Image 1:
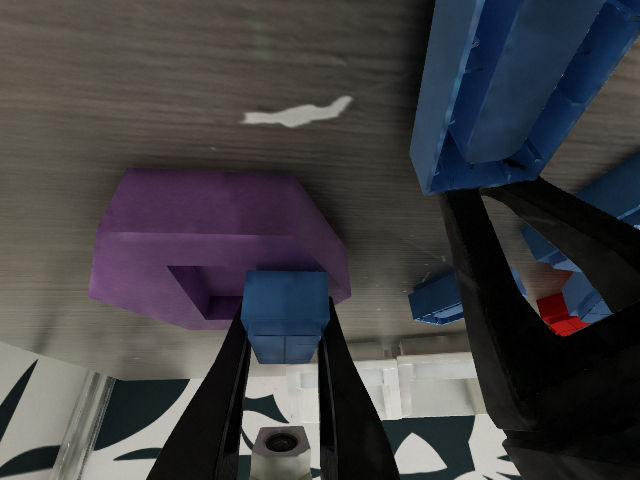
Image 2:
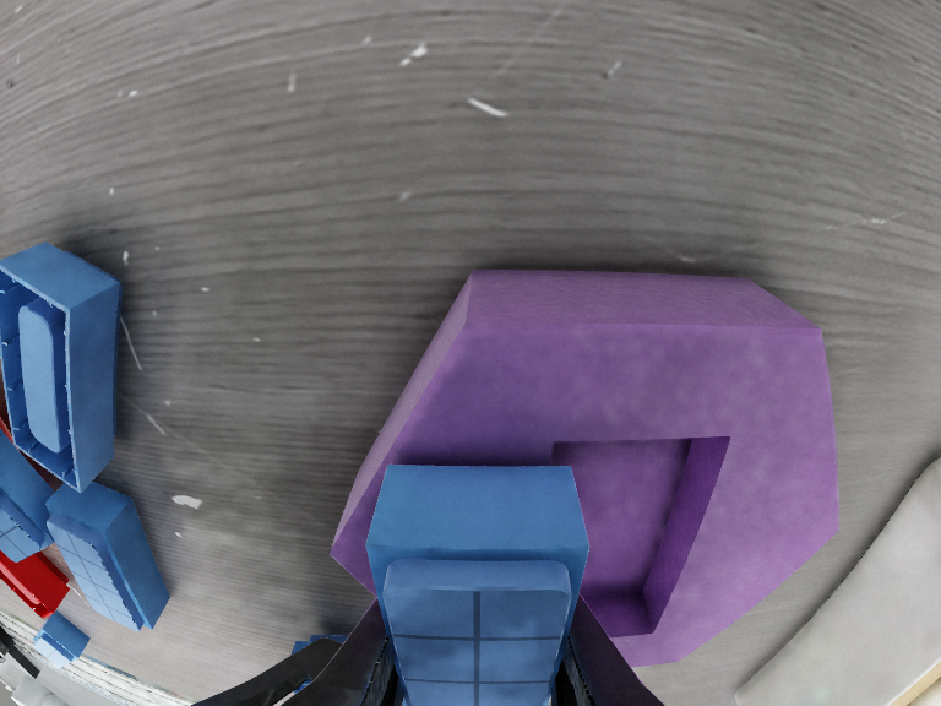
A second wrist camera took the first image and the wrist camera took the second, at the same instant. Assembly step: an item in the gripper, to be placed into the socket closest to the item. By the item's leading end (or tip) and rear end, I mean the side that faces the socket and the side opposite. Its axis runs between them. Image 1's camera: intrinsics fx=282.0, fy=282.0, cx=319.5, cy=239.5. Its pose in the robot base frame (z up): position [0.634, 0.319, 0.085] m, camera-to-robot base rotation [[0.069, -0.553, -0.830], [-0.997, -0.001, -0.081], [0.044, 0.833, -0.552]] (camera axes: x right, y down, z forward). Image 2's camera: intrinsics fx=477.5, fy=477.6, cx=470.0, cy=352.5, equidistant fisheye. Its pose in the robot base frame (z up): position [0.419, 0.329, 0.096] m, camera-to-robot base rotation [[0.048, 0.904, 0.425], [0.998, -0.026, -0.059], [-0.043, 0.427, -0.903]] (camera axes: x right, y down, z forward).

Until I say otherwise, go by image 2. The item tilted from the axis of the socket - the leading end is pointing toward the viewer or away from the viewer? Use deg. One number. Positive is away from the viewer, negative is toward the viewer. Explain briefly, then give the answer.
If it were straight, the item would be seen about 53° from end-on
It's seen about 52° from end-on
Its rear end leans 53 - 52 = 1° toward the viewer, so its leading end points away from the viewer
Answer: 1
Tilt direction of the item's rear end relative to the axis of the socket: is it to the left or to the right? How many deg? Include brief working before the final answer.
Leading end at (478, 581)
20 mm back along its center line: (476, 662)
If it were straight, that would be at (475, 663)
The difference has a component of 1.9 px to the right
At about 5.41 px/mm, that's 1.9 / 5.41 = 0.4 mm
Its rear end leans asin(0.4 / 20) = 1° that way, so its leading end points to the left
Answer: 1° right
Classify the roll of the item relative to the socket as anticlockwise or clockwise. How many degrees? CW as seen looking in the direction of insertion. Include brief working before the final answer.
Across its leading end, its midline runs from (403, 579) to (553, 580)
Matched to the socket, that would run from (403, 579) to (553, 580)
So it's rolled about 0°
Answer: 0°
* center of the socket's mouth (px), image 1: (226, 298)
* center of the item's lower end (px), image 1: (286, 300)
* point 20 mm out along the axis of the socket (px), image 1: (219, 340)
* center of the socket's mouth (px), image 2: (616, 562)
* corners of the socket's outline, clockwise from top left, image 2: (552, 441), (731, 435), (653, 633), (527, 641)
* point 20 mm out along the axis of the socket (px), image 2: (633, 639)
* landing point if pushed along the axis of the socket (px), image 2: (479, 573)
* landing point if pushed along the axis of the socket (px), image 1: (286, 295)
